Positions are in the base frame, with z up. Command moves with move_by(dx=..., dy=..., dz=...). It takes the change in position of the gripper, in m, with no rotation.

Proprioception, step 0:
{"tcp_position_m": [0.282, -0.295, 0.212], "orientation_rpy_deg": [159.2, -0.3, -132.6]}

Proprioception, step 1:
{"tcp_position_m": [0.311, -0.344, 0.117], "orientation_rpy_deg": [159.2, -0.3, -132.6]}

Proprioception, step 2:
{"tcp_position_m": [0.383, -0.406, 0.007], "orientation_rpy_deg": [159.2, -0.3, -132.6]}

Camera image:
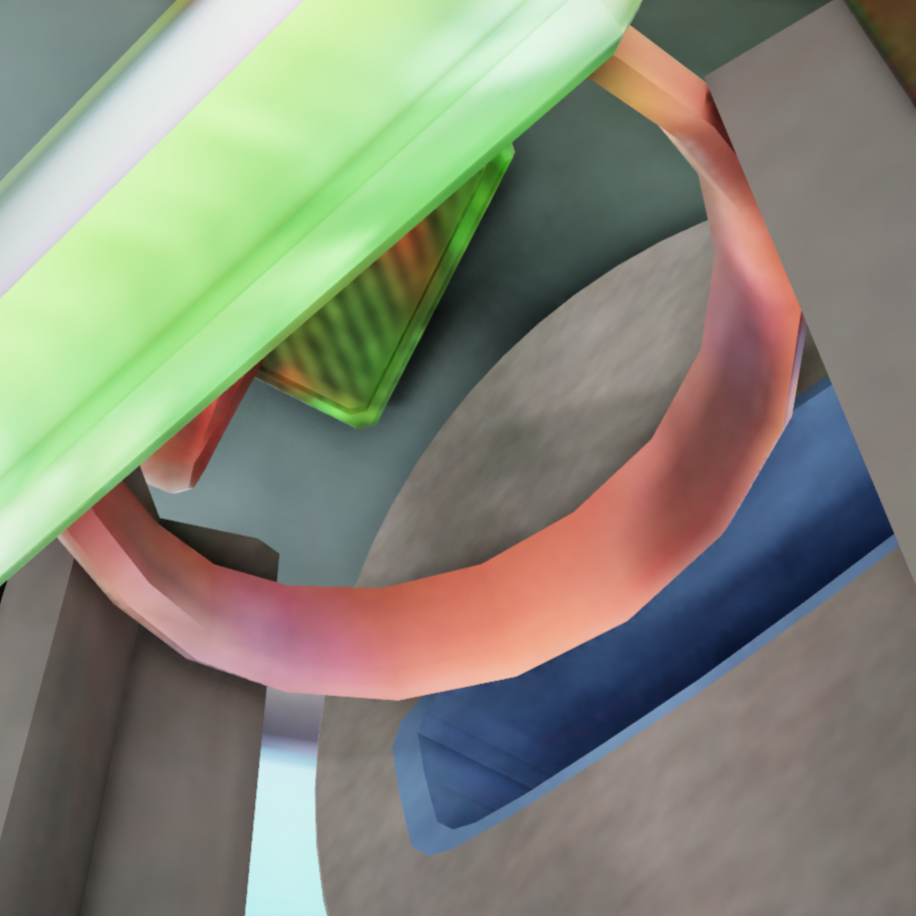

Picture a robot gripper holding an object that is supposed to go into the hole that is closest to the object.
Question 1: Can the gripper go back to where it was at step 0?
move_by(dx=-0.101, dy=0.111, dz=0.205)
